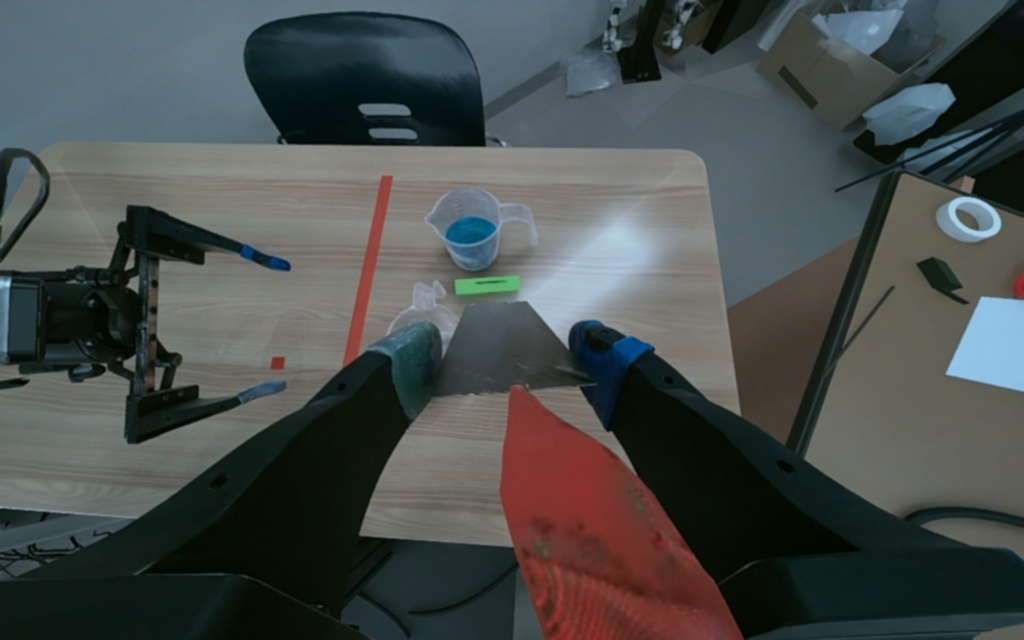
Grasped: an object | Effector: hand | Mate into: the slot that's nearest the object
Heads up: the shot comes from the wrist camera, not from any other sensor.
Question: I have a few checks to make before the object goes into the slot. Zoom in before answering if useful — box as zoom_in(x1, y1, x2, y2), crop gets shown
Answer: zoom_in(430, 270, 570, 410)
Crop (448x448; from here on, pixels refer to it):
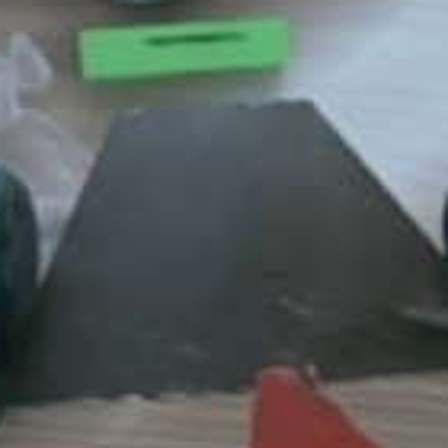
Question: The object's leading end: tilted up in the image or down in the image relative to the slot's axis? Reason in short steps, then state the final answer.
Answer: Leading end at [213, 106]
50 mm back along its center line: [227, 146]
If it were straight, that would be at [215, 125]
The difference has a component of 20.8 px down in the image
At about 5.64 px/mm, that's 20.8 / 5.64 = 3.7 mm
Its tail end leans asin(3.7 / 50) = 4° that way, so its leading end points up in the image
Answer: Up
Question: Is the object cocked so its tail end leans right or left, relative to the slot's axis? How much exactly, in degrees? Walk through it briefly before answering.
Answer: Leading end at [213, 106]
50 mm back along its center line: [227, 146]
If it were straight, that would be at [215, 125]
The difference has a component of 12.1 px right
At about 5.67 px/mm, that's 12.1 / 5.67 = 2.1 mm
Its tail end leans asin(2.1 / 50) = 2° that way, so its leading end points left
Answer: 2° right
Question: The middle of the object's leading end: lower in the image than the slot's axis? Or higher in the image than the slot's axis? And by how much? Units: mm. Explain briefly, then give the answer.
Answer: Leading end at [213, 106], slot at [195, 38]
Gap along the axis ≈ 216.1 mm
Pushed straight in, it lands at [209, 72]
Its miss has a component of 34.0 px down in the image
Scale that way ≈ 2.31 px/mm
Offset = 34.0 / 2.31 = 14.7 mm
Answer: 14.7 mm lower
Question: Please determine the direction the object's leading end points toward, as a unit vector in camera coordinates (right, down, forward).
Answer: [-0.10, -0.19, 0.98]
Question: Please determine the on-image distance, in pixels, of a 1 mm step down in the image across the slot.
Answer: 2.3
